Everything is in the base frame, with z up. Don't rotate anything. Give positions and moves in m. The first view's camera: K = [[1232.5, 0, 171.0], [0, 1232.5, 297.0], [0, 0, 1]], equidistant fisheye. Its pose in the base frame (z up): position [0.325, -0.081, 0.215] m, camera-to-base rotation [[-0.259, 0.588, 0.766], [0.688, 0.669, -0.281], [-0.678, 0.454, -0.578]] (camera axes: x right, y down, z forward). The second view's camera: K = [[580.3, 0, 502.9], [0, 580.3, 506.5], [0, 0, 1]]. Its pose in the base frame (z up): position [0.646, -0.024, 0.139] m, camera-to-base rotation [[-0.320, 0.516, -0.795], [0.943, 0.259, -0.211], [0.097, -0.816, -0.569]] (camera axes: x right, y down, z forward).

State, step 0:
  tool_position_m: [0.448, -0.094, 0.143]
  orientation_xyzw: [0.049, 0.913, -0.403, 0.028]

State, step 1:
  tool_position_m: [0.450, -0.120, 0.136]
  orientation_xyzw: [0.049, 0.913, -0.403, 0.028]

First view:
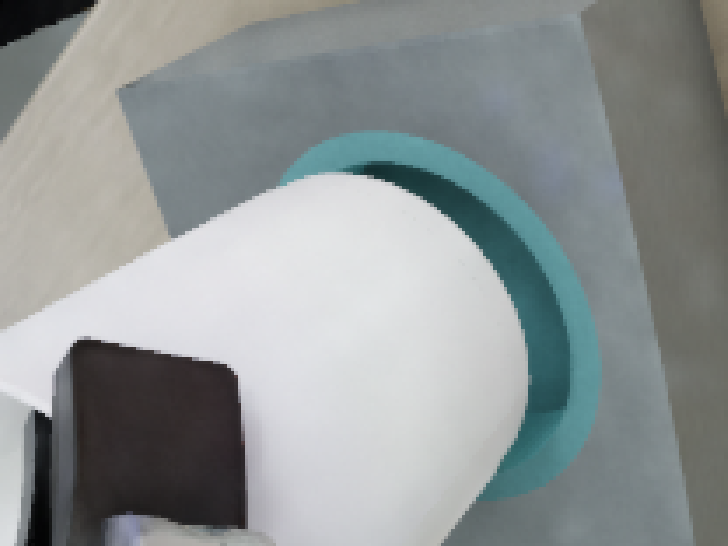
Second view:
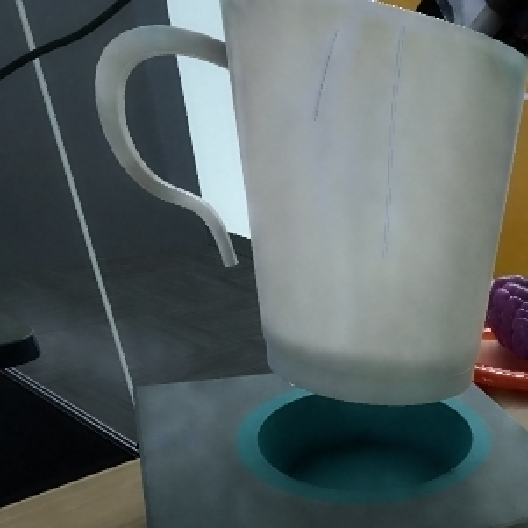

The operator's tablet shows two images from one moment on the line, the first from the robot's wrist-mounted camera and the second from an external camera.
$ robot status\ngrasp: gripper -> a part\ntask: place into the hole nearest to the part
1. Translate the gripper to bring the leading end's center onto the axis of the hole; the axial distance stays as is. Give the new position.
[0.459, -0.118, 0.136]
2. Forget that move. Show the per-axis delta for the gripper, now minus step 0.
[0.002, -0.026, -0.007]
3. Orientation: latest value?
[0.049, 0.913, -0.403, 0.028]
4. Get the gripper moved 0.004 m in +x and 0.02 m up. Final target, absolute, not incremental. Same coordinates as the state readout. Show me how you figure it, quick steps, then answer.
Now at [0.450, -0.120, 0.136]
Move by [0.004, 0.000, 0.020]
x: 0.450 + 0.004 = 0.454
y: -0.120 + 0.000 = -0.120
z: 0.136 + 0.020 = 0.156
So: [0.454, -0.120, 0.156]
